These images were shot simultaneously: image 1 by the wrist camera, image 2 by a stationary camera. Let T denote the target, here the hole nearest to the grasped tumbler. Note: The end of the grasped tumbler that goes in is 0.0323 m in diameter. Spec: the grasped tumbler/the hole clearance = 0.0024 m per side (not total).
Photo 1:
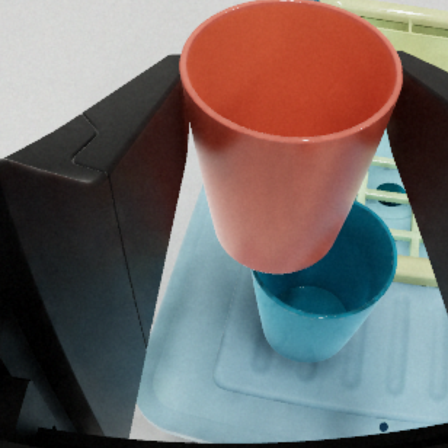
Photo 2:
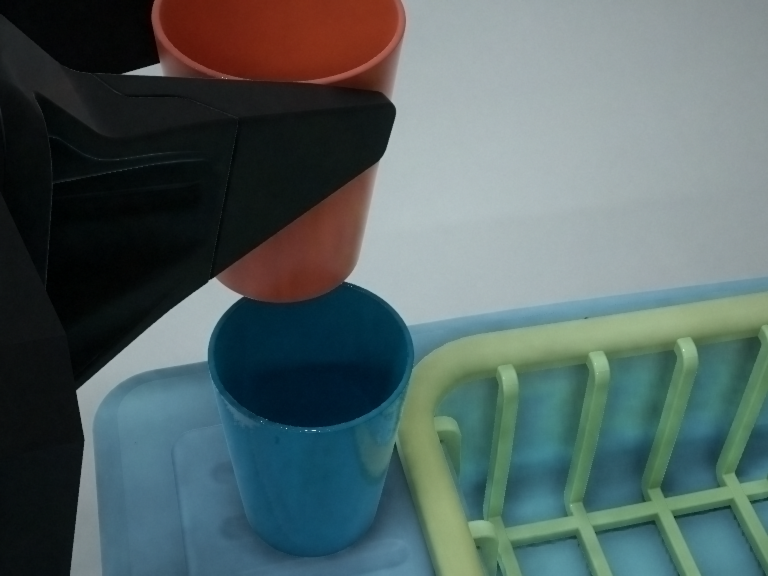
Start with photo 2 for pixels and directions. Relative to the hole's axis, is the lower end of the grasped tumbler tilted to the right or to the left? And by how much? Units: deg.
left, 0.9°

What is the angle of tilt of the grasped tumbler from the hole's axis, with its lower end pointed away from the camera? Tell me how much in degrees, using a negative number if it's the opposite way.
0.7

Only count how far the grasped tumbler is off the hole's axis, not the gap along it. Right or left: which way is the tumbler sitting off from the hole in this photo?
left

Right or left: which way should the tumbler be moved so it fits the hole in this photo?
right

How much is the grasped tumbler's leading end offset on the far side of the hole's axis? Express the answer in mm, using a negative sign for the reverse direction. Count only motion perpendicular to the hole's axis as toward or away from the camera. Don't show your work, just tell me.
12.6

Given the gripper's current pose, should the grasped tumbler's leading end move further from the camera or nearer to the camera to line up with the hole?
nearer
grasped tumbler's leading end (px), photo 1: (276, 221)
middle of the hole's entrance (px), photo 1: (324, 251)
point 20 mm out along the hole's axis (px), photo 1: (333, 211)
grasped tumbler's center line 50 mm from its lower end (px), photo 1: (291, 71)
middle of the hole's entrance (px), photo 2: (311, 349)
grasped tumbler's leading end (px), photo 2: (281, 247)
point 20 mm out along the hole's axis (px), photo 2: (311, 277)
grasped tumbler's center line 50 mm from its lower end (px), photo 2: (280, 27)
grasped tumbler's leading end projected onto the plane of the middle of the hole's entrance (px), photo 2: (283, 303)
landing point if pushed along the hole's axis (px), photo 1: (273, 252)

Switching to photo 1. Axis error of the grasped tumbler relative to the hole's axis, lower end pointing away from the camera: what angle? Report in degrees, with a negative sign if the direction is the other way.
-0.8
